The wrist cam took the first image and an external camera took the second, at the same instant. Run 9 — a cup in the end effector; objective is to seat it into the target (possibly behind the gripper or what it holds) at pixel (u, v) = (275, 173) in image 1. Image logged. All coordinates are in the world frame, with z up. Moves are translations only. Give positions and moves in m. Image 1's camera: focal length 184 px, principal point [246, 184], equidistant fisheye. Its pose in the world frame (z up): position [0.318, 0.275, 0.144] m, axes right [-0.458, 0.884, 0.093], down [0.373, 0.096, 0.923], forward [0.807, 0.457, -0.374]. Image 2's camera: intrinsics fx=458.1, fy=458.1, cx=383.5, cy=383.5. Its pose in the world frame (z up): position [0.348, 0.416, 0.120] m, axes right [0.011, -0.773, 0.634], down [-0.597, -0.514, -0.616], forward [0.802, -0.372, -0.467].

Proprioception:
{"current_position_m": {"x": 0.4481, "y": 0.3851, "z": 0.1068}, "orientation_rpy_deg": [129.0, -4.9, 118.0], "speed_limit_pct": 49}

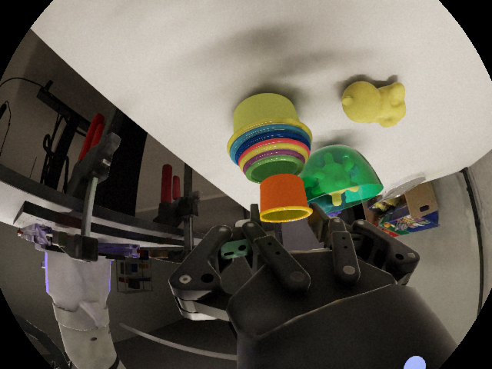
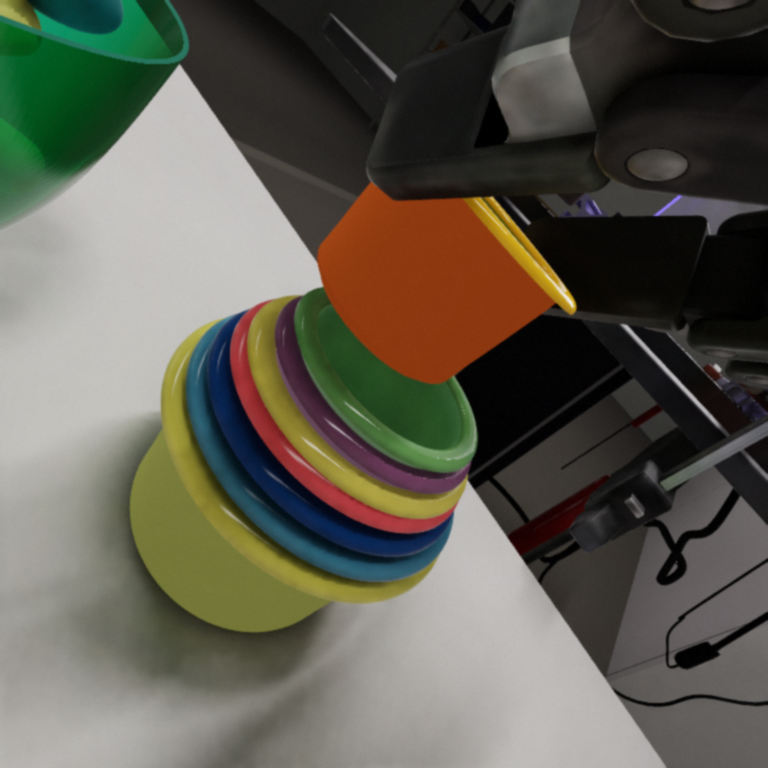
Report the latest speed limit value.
49%
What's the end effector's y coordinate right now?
0.3851 m
